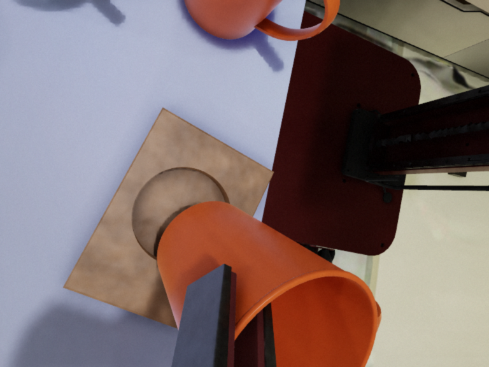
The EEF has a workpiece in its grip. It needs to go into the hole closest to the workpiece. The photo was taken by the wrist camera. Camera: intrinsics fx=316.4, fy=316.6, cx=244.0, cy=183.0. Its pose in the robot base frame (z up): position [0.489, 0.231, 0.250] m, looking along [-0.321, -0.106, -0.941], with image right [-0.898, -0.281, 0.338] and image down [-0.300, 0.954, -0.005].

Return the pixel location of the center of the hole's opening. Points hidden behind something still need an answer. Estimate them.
(184, 216)

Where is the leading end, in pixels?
(207, 248)

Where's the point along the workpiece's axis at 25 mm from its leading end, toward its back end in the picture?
(222, 266)

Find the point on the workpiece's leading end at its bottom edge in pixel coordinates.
(202, 293)

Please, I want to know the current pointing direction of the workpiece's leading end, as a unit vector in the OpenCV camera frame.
[-0.46, -0.26, 0.85]

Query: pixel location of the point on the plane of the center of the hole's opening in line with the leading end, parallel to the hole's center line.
(201, 243)

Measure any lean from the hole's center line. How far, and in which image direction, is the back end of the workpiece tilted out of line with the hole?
8° to the right

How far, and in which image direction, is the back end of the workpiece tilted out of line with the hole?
8° to the right

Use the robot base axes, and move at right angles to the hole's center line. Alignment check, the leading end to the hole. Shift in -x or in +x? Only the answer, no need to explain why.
+x

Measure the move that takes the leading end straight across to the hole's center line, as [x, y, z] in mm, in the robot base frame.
[18.5, -15.6, 0.0]

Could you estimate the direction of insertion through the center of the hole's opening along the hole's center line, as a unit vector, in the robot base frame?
[0.00, 0.00, -1.00]

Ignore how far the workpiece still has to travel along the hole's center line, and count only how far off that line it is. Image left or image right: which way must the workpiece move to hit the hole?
Image left

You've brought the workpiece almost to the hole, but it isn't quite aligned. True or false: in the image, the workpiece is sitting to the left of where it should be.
False

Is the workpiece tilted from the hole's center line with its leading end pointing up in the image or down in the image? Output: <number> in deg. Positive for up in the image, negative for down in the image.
+16

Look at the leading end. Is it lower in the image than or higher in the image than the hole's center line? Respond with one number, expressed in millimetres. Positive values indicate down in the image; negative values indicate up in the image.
+20.4

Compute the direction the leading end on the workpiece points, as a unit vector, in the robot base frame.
[0.22, -0.21, -0.95]

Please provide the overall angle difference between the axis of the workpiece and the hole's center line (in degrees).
18°
